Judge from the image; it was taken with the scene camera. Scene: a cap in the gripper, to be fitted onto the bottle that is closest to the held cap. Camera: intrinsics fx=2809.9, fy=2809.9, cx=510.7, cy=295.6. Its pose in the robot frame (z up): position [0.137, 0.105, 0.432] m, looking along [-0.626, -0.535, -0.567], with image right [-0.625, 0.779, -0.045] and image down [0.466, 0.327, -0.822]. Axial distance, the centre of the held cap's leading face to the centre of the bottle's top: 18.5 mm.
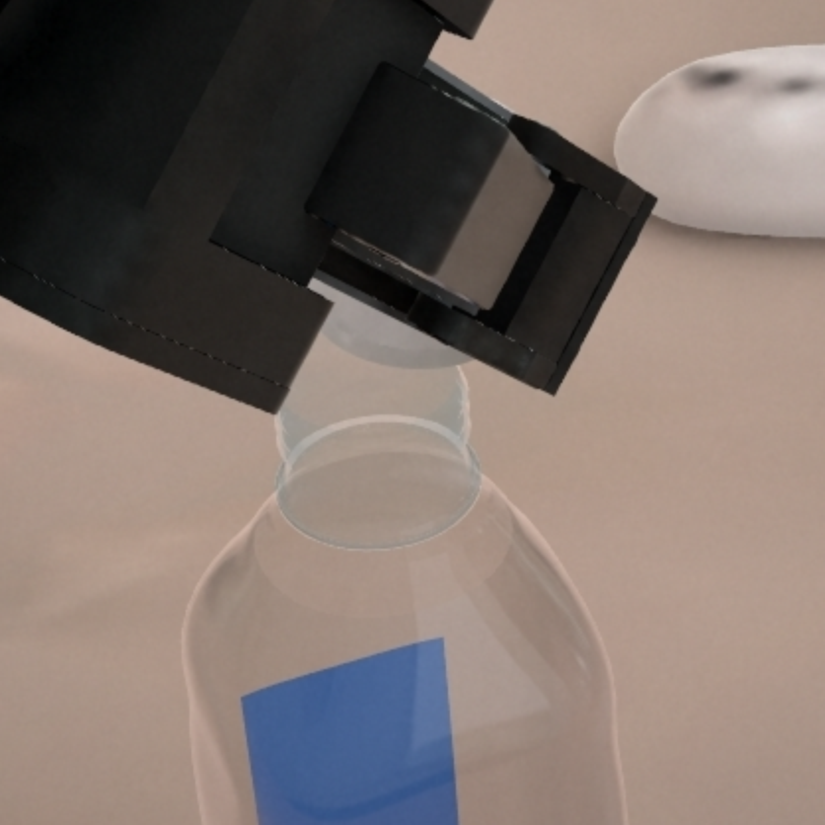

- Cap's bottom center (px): (413, 299)
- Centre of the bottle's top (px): (369, 388)
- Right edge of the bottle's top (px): (467, 379)
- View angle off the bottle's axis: 54°
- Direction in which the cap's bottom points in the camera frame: [-0.08, 0.78, 0.63]
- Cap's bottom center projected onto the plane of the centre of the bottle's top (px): (422, 411)

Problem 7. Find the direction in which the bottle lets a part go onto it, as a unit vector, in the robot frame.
[0.00, 0.00, -1.00]

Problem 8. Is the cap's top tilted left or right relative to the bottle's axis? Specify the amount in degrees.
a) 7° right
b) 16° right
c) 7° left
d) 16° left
a

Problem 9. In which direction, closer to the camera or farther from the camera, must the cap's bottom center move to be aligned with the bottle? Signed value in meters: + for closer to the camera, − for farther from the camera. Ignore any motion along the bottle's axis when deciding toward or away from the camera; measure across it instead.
-0.006

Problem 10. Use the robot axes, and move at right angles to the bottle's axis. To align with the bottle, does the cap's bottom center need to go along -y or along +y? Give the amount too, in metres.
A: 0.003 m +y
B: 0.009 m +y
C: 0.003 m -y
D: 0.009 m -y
D

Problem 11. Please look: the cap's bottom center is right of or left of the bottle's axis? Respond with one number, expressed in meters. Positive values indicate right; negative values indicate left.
+0.007

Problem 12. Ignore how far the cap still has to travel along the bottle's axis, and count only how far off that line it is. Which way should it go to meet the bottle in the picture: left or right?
Left

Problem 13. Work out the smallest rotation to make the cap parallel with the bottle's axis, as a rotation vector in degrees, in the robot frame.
[8, 1, 0]

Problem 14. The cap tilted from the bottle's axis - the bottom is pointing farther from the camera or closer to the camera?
Farther

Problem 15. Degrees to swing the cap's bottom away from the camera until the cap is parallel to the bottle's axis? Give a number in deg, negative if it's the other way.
-5
